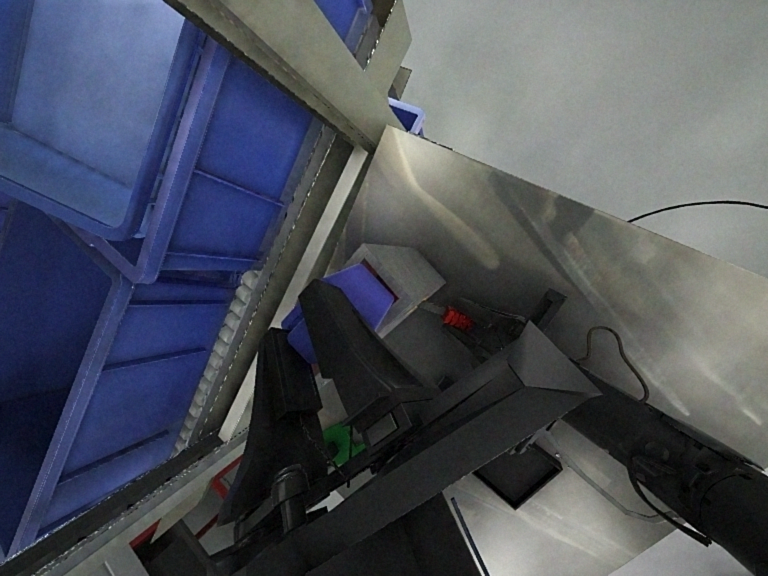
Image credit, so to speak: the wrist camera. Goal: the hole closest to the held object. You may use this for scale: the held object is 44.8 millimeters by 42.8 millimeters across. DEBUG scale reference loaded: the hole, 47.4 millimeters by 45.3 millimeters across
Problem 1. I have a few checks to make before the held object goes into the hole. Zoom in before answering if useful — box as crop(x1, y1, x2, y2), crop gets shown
crop(210, 220, 410, 420)
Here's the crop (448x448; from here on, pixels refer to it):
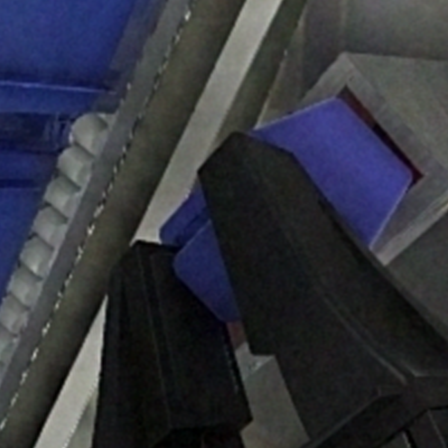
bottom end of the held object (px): (335, 174)
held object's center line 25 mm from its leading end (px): (313, 193)
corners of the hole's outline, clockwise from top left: (345, 85), (423, 176), (341, 252), (272, 166)
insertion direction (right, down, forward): [0.39, -0.12, 0.91]
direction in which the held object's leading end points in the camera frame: [0.20, -0.21, 0.96]
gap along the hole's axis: 6.4 mm
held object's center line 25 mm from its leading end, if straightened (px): (299, 186)
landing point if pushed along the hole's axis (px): (343, 172)
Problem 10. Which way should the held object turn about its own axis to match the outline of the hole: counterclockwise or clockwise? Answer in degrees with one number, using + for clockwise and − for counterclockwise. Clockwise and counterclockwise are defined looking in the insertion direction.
0
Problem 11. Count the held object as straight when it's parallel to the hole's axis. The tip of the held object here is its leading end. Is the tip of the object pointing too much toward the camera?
No
